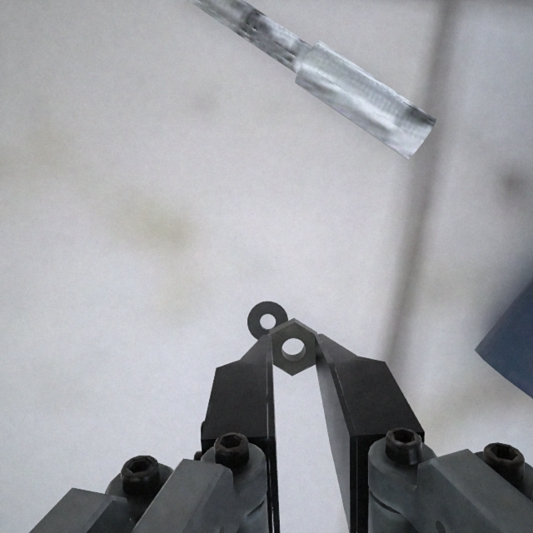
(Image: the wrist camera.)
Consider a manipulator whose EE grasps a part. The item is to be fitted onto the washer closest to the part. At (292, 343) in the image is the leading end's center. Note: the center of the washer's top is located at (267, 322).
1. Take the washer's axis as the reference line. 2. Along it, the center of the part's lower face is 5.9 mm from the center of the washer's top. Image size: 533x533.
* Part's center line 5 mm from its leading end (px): (293, 348)
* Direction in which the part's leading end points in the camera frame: [0.00, -0.15, 0.99]
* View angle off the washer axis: 6 degrees
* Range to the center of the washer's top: 14.5 cm
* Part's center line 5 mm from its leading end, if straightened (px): (293, 345)
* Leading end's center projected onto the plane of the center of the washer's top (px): (291, 340)

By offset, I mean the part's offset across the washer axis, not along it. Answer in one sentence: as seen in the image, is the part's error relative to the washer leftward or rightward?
Its error is rightward.

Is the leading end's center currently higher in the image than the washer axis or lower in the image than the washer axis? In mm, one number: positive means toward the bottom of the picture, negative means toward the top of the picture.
5.7

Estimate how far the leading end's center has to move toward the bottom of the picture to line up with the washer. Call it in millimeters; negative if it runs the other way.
-5.7

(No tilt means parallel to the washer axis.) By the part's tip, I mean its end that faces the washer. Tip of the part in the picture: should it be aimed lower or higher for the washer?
lower
